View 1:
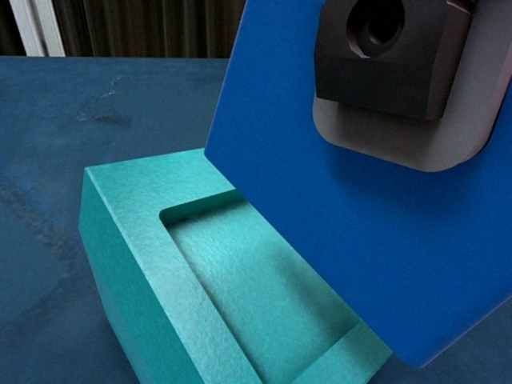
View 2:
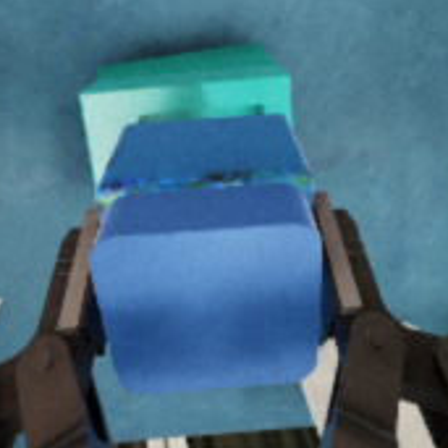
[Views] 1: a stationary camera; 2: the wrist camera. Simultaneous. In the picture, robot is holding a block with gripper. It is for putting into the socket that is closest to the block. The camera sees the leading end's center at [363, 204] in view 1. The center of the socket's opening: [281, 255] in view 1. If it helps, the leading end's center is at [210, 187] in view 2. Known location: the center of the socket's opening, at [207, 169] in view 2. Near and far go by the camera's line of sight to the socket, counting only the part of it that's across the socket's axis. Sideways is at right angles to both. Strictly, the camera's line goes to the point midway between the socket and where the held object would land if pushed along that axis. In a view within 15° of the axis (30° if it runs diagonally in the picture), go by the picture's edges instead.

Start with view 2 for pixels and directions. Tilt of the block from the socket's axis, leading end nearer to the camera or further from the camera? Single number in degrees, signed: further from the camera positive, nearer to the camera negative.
-8

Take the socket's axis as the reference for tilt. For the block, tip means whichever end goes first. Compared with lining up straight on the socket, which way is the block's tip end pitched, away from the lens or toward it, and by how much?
Toward the lens, 8°

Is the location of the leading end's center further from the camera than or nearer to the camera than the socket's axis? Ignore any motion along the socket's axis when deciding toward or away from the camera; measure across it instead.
nearer

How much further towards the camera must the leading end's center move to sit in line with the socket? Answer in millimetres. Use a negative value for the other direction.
-9.3
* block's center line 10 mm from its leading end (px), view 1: [383, 174]
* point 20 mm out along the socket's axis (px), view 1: [308, 221]
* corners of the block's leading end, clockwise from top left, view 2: [121, 123], [287, 111], [287, 243], [143, 253]
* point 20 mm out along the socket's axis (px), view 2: [207, 186]
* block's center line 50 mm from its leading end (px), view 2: [211, 285]
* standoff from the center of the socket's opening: 40.0 mm
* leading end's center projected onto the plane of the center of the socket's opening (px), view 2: [209, 152]
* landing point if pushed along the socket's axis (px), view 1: [293, 279]
